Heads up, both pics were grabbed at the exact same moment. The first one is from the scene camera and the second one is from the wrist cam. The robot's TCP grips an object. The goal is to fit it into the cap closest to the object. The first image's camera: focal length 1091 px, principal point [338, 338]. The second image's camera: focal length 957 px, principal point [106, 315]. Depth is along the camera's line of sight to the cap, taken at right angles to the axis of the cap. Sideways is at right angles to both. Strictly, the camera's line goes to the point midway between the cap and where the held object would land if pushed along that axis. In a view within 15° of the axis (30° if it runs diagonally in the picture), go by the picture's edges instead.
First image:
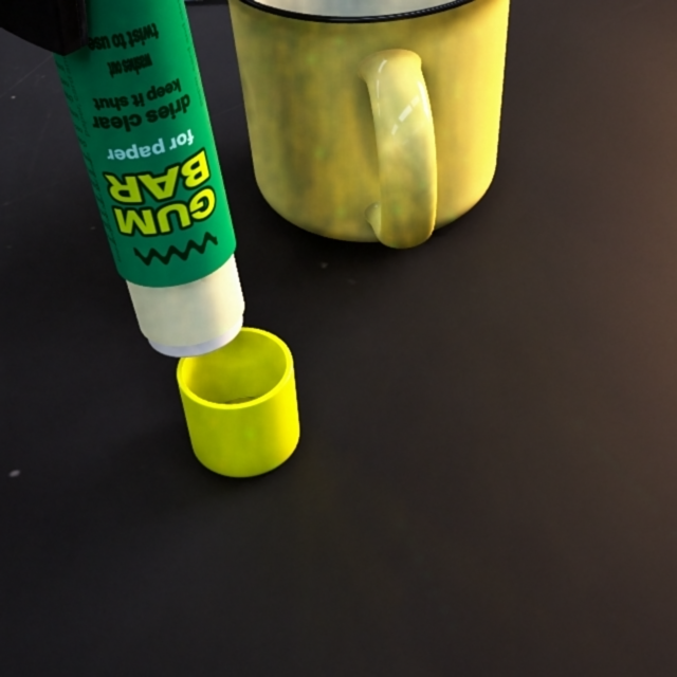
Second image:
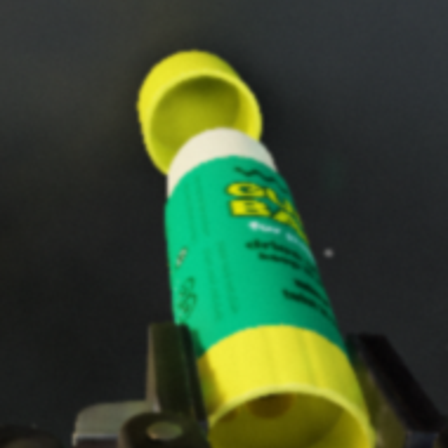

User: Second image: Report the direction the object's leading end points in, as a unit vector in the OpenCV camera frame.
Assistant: [0.01, -0.53, 0.85]
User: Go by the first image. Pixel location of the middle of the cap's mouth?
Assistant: [234, 366]
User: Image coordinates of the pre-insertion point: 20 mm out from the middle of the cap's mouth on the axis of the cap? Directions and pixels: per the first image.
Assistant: [225, 309]
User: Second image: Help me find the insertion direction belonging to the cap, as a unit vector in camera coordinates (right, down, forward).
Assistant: [-0.03, -0.43, 0.90]
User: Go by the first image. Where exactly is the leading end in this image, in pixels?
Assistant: [195, 329]
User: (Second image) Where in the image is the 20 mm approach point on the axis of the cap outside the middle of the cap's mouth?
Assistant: [212, 149]
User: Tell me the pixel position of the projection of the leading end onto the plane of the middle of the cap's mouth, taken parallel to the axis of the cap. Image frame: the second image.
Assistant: [213, 160]
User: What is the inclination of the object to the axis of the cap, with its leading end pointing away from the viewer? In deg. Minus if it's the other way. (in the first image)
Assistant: -7
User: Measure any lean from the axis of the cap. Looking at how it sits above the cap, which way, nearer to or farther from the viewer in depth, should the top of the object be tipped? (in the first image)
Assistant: Toward the viewer
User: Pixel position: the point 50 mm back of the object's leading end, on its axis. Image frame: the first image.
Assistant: [151, 156]
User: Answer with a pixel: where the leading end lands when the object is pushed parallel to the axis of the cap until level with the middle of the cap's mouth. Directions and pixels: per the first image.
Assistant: [202, 361]
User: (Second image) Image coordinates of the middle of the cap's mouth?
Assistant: [202, 129]
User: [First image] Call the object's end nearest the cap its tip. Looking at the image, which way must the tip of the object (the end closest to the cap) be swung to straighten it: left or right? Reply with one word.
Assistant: left
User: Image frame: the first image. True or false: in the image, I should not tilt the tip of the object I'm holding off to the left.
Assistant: False
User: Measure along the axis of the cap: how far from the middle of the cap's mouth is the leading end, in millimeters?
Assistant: 11.8 mm
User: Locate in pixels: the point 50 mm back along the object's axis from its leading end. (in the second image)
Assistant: [241, 271]
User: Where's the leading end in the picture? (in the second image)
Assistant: [219, 173]
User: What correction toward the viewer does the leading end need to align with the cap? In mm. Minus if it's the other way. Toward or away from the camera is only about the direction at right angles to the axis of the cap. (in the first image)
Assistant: 3.9
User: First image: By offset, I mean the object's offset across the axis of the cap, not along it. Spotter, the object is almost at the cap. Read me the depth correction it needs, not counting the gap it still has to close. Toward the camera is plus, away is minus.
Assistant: +3.9 mm
